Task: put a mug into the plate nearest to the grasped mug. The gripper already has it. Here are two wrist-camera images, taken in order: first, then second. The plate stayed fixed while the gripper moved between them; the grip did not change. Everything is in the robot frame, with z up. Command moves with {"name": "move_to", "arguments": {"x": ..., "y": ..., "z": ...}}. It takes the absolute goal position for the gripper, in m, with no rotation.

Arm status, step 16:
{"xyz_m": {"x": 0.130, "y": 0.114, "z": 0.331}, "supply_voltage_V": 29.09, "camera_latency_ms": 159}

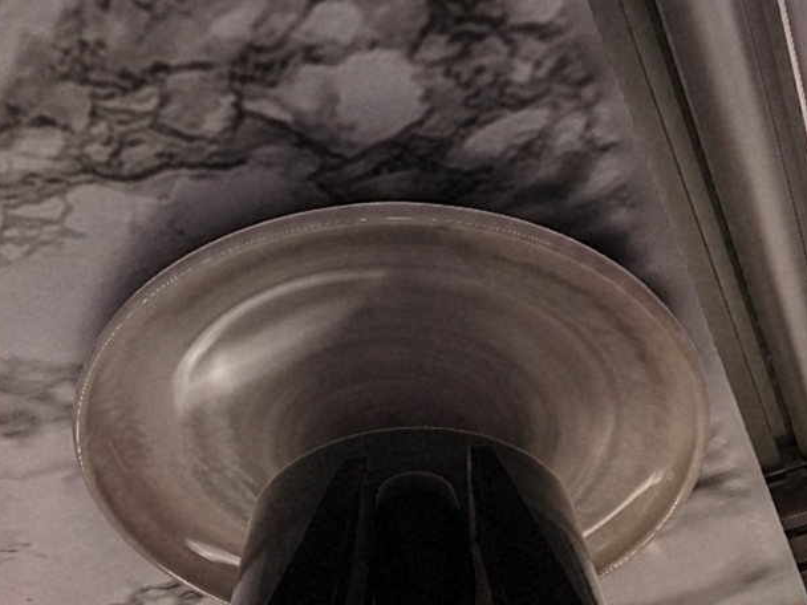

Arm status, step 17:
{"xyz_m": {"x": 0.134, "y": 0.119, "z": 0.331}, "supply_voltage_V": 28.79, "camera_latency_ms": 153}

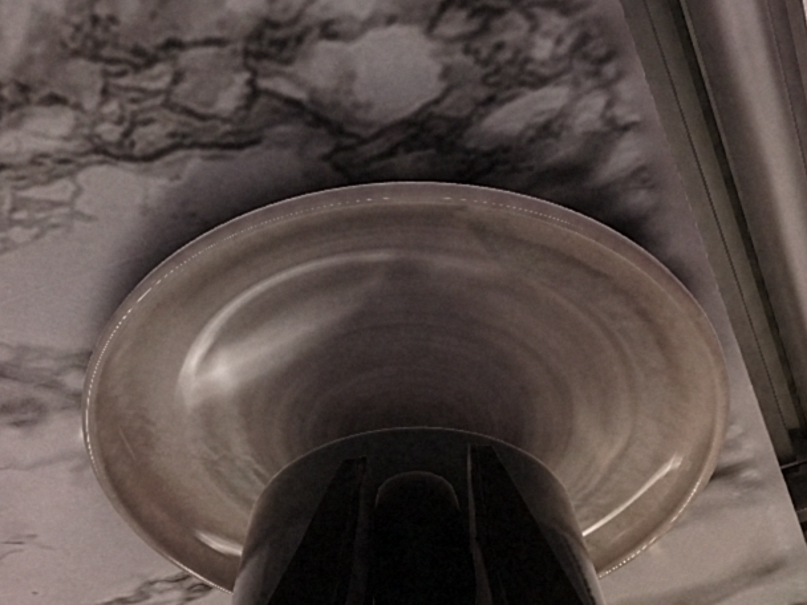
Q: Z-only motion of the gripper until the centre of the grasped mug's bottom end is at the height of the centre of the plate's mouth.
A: {"name": "move_to", "arguments": {"x": 0.134, "y": 0.119, "z": 0.321}}
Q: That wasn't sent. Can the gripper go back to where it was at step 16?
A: {"name": "move_to", "arguments": {"x": 0.130, "y": 0.114, "z": 0.331}}
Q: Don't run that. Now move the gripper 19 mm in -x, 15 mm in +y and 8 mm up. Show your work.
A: Now at {"x": 0.134, "y": 0.119, "z": 0.331}
Move by {"x": -0.019, "y": 0.015, "z": 0.008}
x: 0.134 - 0.019 = 0.115
y: 0.119 + 0.015 = 0.134
z: 0.331 + 0.008 = 0.339
=> {"name": "move_to", "arguments": {"x": 0.115, "y": 0.134, "z": 0.339}}
